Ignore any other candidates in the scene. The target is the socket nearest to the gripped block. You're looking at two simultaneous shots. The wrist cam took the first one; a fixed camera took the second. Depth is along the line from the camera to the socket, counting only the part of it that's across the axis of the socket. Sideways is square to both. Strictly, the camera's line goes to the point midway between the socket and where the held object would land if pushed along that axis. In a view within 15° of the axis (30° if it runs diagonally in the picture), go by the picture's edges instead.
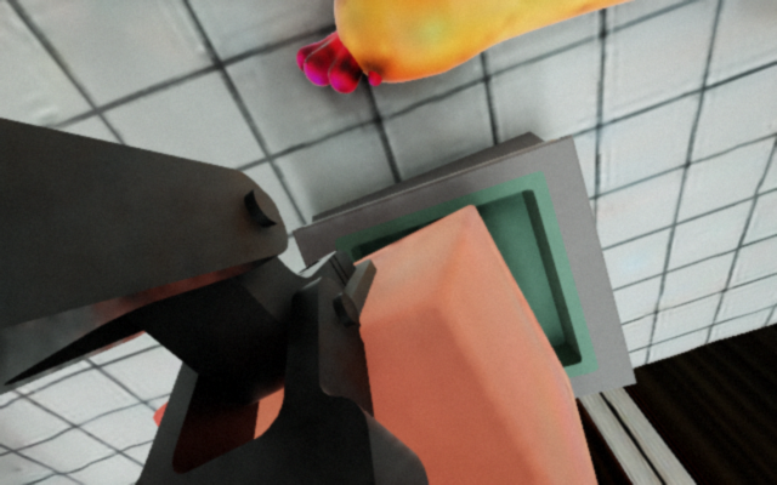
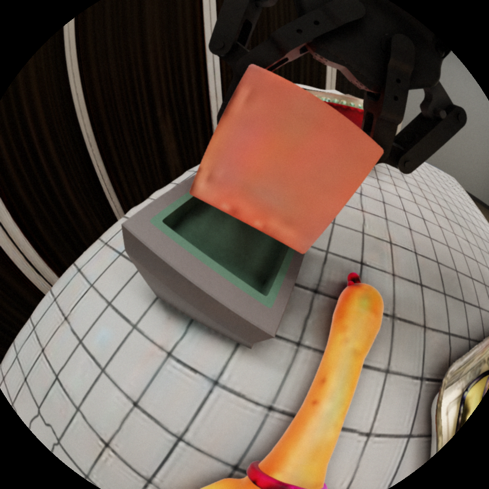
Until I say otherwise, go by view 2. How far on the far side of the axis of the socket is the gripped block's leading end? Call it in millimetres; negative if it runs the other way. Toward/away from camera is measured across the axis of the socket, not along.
15
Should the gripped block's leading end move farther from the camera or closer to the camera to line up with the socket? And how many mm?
15 mm closer
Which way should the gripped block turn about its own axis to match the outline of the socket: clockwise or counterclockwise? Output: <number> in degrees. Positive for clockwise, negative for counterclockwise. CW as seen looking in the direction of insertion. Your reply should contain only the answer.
11
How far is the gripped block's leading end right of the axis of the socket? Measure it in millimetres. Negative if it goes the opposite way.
0
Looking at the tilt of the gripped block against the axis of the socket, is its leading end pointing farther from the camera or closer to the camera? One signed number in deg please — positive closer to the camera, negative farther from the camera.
14
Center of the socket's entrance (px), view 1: [466, 305]
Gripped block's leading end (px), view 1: [431, 329]
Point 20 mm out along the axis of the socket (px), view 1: [474, 327]
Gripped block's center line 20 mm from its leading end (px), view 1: [420, 363]
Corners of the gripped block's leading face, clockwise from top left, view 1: [310, 284], [474, 201], [571, 381], [399, 426]
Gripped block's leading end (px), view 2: [255, 201]
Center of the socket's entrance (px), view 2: [241, 223]
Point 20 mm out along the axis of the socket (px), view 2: [255, 201]
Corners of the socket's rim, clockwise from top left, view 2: [161, 221], [224, 174], [297, 226], [266, 297]
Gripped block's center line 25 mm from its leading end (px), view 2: [275, 169]
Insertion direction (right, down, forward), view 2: [-0.41, 0.54, 0.74]
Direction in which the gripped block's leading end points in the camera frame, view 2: [-0.45, 0.70, 0.56]
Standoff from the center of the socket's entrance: 10 mm
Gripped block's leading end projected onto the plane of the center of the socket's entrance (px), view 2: [249, 211]
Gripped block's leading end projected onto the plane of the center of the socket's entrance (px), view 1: [430, 318]
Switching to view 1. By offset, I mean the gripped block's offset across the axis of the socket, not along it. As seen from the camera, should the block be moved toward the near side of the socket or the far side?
near
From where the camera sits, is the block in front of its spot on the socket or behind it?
behind
